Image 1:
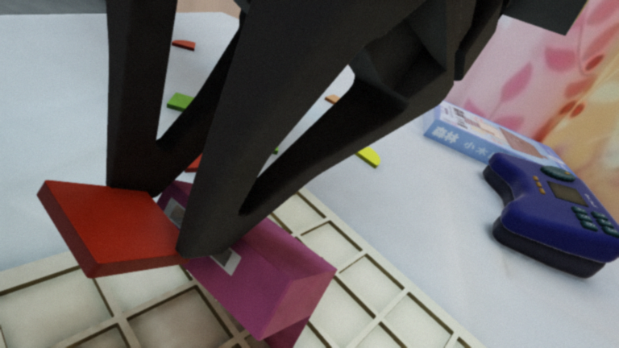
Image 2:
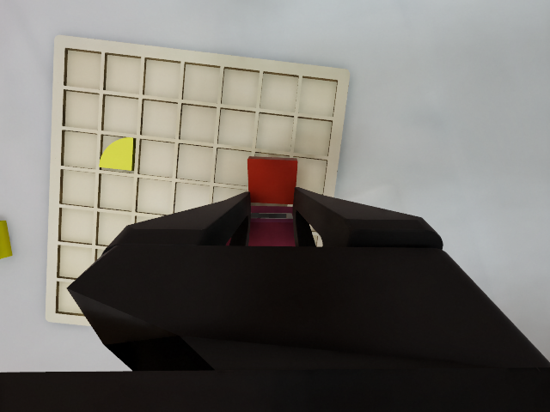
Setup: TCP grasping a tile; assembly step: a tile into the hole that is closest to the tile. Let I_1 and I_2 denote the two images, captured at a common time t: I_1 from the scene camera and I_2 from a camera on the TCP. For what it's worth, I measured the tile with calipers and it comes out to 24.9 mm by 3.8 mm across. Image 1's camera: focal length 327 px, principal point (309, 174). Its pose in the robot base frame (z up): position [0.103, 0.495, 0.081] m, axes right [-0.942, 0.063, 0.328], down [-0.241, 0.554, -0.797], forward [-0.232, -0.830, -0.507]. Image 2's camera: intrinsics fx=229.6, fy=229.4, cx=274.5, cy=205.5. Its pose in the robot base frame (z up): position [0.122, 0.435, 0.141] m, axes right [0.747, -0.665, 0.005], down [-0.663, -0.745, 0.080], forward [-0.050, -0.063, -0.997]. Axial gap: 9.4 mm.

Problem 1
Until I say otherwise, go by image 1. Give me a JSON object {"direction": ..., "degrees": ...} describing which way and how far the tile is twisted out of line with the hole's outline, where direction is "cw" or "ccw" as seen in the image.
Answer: {"direction": "cw", "degrees": 8.8}

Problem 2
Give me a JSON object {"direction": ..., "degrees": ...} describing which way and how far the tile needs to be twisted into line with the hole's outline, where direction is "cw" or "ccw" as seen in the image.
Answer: {"direction": "ccw", "degrees": 8.8}

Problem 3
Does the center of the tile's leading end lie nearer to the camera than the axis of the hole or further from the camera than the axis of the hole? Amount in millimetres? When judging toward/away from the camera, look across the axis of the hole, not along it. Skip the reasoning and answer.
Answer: Further, 2.6 mm

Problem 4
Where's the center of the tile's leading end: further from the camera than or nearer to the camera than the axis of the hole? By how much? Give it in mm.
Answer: Further, 2.6 mm
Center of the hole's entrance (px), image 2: (264, 215)
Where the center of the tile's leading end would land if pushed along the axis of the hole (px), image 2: (270, 216)

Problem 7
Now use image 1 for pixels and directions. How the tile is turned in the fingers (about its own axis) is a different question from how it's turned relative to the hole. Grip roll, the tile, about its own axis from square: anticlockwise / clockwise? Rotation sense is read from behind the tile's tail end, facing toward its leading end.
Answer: Clockwise
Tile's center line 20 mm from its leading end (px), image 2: (272, 167)
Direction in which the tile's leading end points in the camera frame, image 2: [-0.02, 0.86, 0.51]
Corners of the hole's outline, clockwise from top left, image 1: (176, 203), (232, 252), (224, 267), (169, 216)
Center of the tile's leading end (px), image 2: (271, 201)
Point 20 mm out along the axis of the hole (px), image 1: (135, 232)
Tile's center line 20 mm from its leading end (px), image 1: (89, 225)
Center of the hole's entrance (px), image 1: (198, 233)
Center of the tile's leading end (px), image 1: (165, 224)
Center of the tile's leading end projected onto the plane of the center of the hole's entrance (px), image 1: (192, 225)

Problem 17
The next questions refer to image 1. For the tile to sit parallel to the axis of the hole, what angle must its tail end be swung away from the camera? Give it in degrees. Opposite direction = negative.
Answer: 2.3

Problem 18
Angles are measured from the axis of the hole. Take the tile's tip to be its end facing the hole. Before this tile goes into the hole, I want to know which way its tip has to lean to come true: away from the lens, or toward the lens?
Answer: Toward the lens

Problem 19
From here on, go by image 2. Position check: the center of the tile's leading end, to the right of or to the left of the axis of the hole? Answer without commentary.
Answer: Right

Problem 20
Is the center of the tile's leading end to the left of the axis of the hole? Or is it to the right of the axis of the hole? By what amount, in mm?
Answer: Right, 3.4 mm
